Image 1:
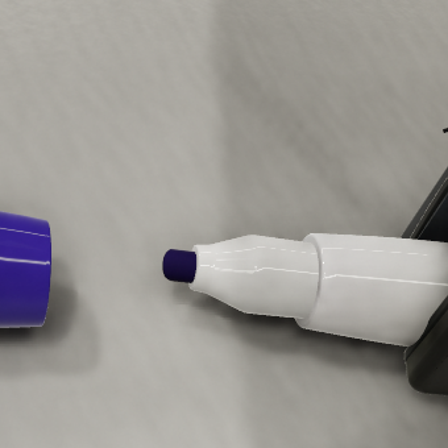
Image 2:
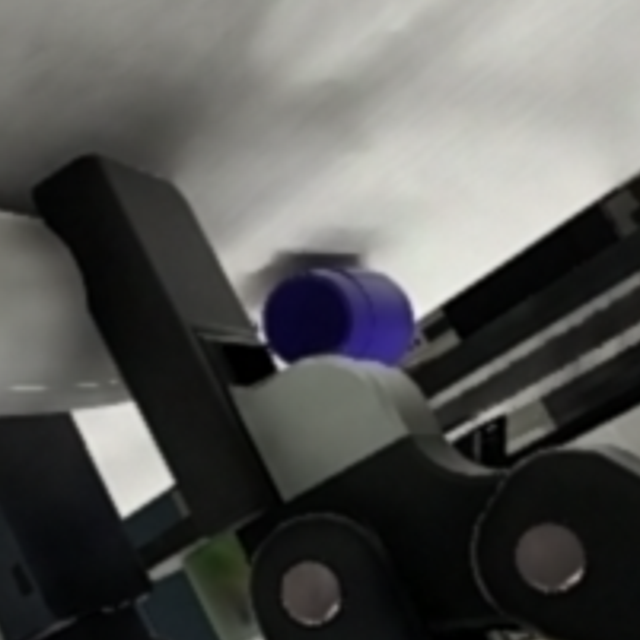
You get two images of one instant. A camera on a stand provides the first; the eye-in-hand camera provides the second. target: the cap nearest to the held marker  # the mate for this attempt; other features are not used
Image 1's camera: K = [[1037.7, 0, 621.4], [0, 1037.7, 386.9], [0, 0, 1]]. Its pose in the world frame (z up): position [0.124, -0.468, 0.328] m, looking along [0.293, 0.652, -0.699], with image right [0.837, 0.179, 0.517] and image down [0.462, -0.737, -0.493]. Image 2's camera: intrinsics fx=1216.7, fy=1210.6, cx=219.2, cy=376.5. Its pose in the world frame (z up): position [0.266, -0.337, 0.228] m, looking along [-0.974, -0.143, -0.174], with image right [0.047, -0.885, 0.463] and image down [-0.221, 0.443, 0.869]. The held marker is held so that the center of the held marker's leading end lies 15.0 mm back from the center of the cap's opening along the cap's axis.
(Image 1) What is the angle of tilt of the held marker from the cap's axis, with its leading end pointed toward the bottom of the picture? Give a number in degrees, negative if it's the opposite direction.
-1

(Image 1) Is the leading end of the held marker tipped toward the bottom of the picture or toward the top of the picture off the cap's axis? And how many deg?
1° up

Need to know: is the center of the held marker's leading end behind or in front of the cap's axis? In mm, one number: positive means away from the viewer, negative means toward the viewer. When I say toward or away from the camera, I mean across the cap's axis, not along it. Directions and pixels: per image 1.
2

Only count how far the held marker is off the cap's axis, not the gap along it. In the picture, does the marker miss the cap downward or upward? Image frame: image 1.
It misses upward in the picture.

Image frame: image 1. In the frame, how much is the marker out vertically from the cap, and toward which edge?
3 mm, toward the top edge
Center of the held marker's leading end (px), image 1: [160, 263]
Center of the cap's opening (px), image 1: [44, 273]
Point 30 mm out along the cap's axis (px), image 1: [267, 292]
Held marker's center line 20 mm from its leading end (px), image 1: [297, 279]
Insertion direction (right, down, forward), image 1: [-0.82, -0.03, -0.58]
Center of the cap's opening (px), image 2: [306, 321]
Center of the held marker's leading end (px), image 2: [250, 333]
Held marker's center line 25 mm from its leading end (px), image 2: [175, 329]
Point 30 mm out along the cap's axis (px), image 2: [227, 318]
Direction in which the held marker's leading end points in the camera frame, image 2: [0.38, -0.01, 0.92]
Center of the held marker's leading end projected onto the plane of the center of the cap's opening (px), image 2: [287, 334]
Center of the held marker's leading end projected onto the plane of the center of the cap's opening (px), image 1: [44, 252]
